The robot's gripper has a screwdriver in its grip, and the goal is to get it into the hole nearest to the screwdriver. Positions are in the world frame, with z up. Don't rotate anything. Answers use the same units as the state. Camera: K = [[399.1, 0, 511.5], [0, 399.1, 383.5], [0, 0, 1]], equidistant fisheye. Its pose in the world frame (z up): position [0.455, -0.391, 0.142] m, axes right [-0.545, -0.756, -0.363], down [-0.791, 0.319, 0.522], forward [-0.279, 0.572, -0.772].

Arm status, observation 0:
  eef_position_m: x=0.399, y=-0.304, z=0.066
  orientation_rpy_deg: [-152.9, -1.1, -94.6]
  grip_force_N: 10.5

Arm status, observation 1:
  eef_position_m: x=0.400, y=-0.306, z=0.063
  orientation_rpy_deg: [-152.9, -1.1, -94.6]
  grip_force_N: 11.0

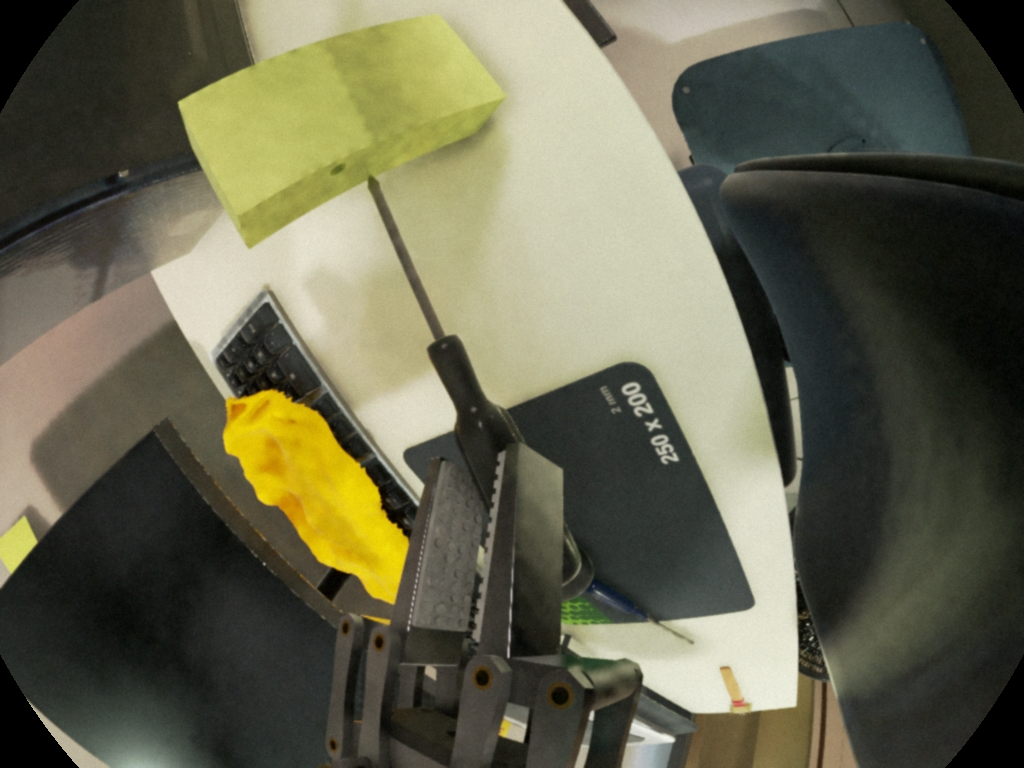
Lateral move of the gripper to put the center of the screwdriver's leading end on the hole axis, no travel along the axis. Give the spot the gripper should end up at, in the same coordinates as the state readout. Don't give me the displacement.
x=0.400, y=-0.307, z=0.077
